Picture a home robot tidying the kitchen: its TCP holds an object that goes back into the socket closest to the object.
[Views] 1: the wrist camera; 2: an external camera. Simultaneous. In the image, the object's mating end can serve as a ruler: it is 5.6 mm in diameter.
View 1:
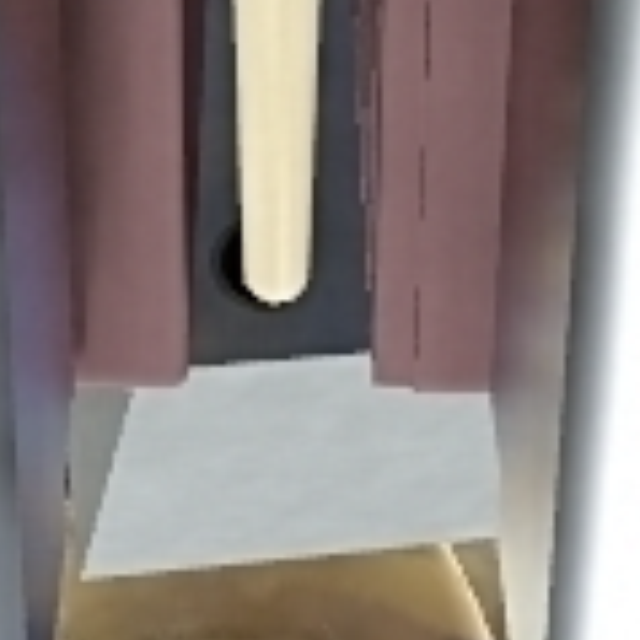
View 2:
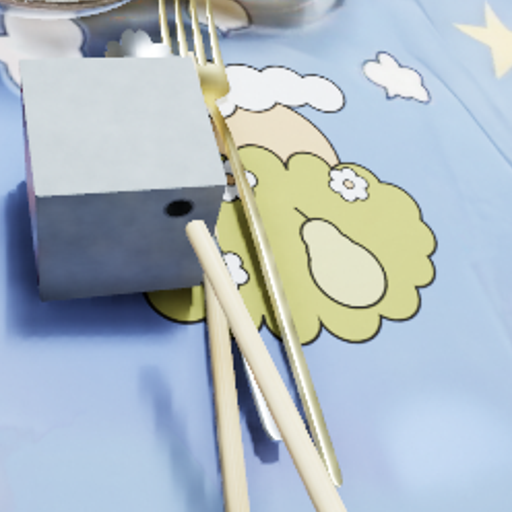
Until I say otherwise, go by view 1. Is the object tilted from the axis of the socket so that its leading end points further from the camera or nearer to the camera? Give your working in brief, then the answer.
Leading end at [276, 275]
30 mm back along its center line: [276, 111]
If it were straight, that would be at [341, 92]
The difference has a component of 36.8 px nearer to the camera
At about 11.62 px/mm, that's 36.8 / 11.62 = 3.2 mm
Its back end leans asin(3.2 / 30) = 6° that way, so its leading end points further from the camera
Answer: further
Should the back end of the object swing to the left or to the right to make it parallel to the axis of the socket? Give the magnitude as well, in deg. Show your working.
Leading end at [276, 275]
30 mm back along its center line: [276, 111]
If it were straight, that would be at [341, 92]
The difference has a component of 54.9 px to the left
At about 13.63 px/mm, that's 54.9 / 13.63 = 4.0 mm
Its back end leans asin(4.0 / 30) = 8° that way, so its leading end points to the right
Answer: right, 8°
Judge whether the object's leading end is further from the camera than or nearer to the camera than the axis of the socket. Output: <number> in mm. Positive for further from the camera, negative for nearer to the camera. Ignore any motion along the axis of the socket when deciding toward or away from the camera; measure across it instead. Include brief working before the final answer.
View 1: leading end at [276, 275], socket at [260, 263]
View 2: leading end at [193, 225], socket at [178, 208]
Let g be the gap along the axis, d the offset away from view 1's camera, and s the offset to the right in view 1
s ≈ 1.6 mm
In view 1 it looks -0.4 mm out along the axis: 0.47 g + 0.88 d - 0.01 s = -0.4
In view 2 it looks 5.0 mm out along the axis: 0.81 g + 0.44 d - 0.4 s = 5.0
Solving: g = 10.1 mm, d = -5.9 mm
Answer: -5.9
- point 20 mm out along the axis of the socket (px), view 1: [298, 153]
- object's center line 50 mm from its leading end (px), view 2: [272, 389]
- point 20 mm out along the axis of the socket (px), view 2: [193, 269]
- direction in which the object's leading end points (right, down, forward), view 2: [-0.39, -0.78, 0.48]
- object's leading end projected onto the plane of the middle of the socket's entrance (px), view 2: [186, 194]
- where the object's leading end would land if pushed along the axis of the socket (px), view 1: [256, 328]
